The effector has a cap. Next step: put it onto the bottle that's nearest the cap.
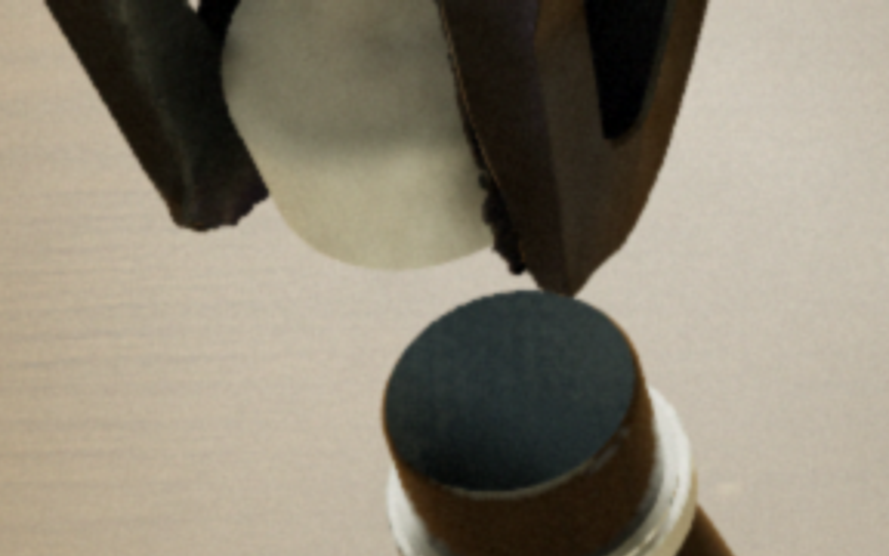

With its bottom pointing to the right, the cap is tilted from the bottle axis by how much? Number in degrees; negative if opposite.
+6
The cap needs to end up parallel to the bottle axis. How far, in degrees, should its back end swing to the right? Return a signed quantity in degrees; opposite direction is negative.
+6
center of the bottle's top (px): x=509, y=390
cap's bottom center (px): x=429, y=132
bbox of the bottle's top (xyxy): [377, 285, 642, 497]
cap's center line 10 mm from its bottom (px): x=396, y=65
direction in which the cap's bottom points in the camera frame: [0.31, 0.54, 0.78]
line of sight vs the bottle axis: 39°
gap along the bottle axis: 38 mm
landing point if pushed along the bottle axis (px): x=509, y=387
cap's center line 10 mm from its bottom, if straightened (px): x=406, y=59
